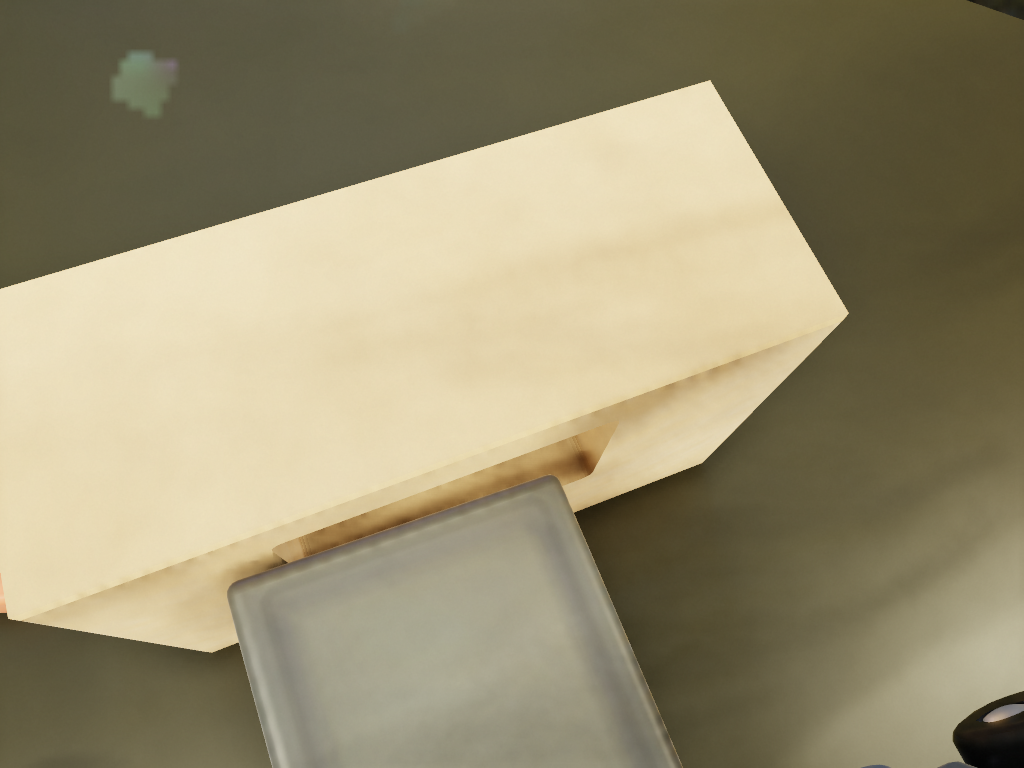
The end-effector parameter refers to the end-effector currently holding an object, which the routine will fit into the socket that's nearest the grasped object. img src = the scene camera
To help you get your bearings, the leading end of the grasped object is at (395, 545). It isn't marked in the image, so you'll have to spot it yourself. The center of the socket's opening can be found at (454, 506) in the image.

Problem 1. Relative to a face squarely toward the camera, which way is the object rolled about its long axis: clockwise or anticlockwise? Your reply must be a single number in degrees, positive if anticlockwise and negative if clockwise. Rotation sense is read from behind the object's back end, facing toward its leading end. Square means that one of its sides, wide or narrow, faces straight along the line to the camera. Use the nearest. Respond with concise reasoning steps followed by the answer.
Across its leading end, its midline runs from (235, 601) to (536, 496)
Square to the camera, that would run from (239, 604) to (539, 490)
So it's rolled about 8° clockwise
So: -8
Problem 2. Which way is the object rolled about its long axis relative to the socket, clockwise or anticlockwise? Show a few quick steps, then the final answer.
Across its leading end, its midline runs from (235, 601) to (536, 496)
Matched to the socket, that would run from (240, 604) to (539, 489)
So it's rolled about 9° clockwise
So: Clockwise
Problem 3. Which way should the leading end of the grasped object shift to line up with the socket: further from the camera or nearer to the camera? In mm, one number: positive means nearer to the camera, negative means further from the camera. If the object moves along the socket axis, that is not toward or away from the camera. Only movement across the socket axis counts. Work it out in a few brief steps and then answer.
Leading end at (395, 545), socket at (454, 506)
Gap along the axis ≈ 1.7 mm
Pushed straight in, it lands at (391, 535)
Its miss has a component of 5.0 px further from the camera
Scale that way ≈ 1.31 px/mm
Offset = 5.0 / 1.31 = 3.8 mm
So: 3.8
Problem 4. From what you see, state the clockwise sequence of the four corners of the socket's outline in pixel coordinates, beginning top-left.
(268, 548), (621, 418), (591, 475), (313, 580)
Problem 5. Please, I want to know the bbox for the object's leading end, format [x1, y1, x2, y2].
[222, 468, 557, 616]
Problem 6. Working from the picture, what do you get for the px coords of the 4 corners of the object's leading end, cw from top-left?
(222, 582), (557, 468), (518, 519), (245, 616)
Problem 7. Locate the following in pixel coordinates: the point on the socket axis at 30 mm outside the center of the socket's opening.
(524, 693)
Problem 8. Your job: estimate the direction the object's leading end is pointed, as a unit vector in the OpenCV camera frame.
[-0.37, -0.87, 0.32]
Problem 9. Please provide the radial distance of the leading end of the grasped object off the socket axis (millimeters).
11.6 mm
